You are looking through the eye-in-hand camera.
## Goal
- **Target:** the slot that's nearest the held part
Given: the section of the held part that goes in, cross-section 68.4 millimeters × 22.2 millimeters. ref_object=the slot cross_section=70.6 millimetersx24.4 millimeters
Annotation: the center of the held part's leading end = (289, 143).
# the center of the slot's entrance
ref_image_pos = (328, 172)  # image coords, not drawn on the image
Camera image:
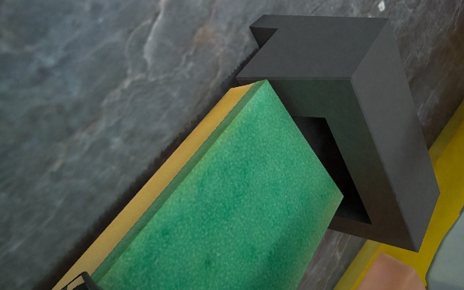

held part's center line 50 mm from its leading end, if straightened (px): (225, 237)

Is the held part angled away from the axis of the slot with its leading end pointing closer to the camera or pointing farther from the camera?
farther

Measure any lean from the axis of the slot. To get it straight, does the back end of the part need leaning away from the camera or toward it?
Away from the camera
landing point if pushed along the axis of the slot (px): (293, 137)
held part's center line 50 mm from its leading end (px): (227, 236)

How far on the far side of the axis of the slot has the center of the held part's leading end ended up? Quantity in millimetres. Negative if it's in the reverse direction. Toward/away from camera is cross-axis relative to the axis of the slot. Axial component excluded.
-9.7
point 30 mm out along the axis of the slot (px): (297, 226)

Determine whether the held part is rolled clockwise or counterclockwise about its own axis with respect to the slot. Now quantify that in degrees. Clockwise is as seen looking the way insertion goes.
counterclockwise, 9.6°
